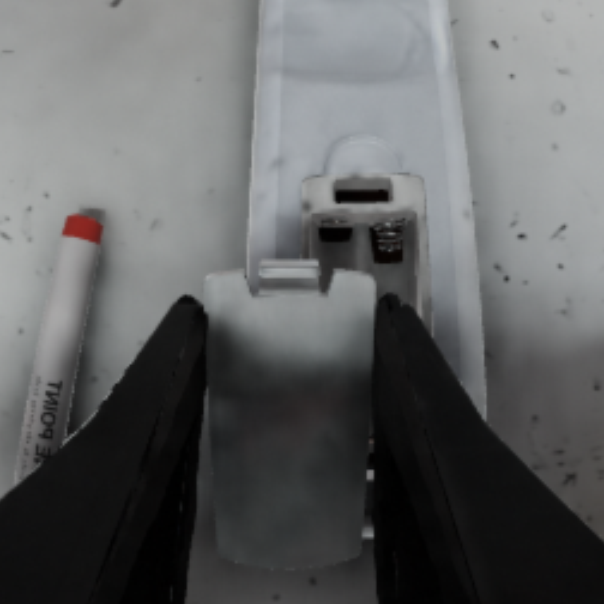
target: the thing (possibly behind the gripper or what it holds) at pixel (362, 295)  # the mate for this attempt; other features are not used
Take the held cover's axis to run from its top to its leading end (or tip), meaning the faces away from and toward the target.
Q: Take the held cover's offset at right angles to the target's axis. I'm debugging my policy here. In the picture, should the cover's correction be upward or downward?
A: Downward
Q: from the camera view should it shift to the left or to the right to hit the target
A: to the right
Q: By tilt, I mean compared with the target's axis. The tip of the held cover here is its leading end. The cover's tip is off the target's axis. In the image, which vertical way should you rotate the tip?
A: Down
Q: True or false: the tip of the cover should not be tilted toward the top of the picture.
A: True
